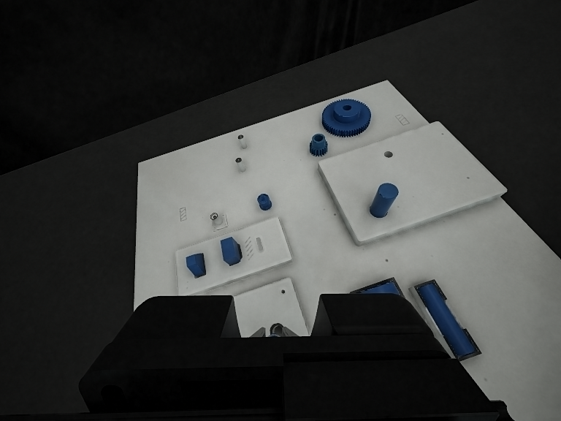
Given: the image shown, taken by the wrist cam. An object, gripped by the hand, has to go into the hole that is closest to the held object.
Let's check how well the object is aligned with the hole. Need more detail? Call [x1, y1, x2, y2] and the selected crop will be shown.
[230, 270, 330, 370]
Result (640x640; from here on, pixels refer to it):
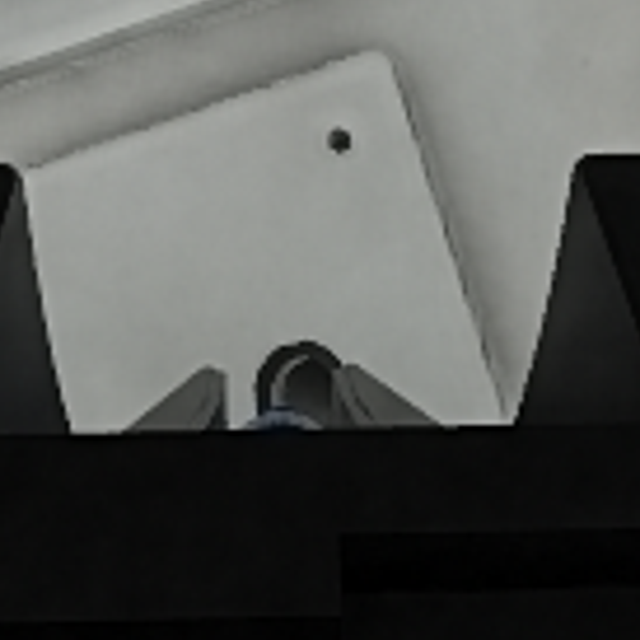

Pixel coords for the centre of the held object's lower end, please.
[278, 445]

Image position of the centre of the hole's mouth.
[302, 394]

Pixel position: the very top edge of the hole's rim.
[302, 356]

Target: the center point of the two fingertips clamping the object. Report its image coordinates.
[273, 402]

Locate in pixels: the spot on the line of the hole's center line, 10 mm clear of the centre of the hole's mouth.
[290, 395]

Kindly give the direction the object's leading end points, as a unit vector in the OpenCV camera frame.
[-0.03, 0.38, 0.93]

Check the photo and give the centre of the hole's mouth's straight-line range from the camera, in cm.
21.4 cm

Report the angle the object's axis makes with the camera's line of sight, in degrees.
8.0

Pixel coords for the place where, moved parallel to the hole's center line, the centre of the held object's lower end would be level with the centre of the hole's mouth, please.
[312, 437]

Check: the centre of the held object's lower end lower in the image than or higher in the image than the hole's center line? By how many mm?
5.0 mm lower

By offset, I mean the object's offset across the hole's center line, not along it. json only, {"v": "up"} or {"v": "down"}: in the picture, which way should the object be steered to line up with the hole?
{"v": "up"}

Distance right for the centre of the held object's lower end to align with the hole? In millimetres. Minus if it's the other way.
-1.4

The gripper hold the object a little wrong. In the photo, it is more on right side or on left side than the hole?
Right side
